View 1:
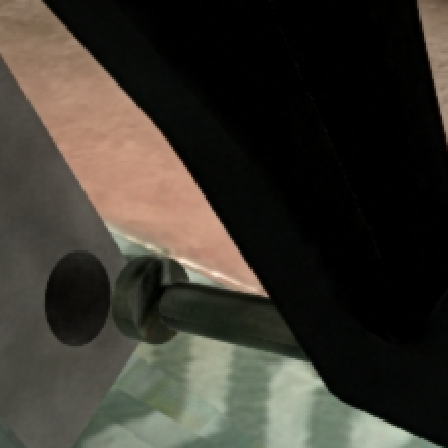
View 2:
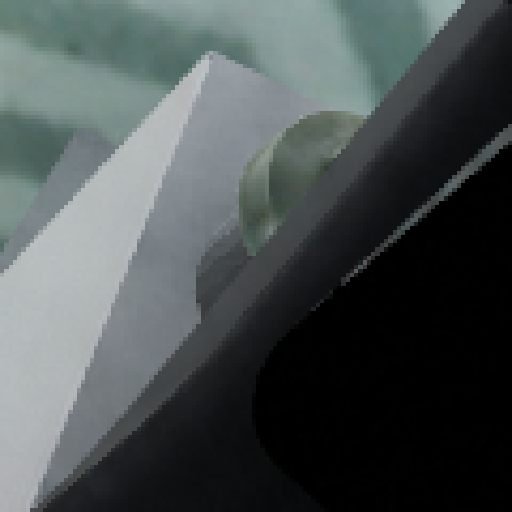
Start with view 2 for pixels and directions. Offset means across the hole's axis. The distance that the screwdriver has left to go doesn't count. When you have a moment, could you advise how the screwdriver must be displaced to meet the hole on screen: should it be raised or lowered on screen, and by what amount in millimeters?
Lowered, 1.6 mm
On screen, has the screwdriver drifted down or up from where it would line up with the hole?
Up
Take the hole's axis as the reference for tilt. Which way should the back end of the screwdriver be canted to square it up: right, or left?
It should be canted left.
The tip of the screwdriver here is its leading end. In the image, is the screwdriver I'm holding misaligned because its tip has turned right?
No
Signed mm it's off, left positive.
2.0 mm
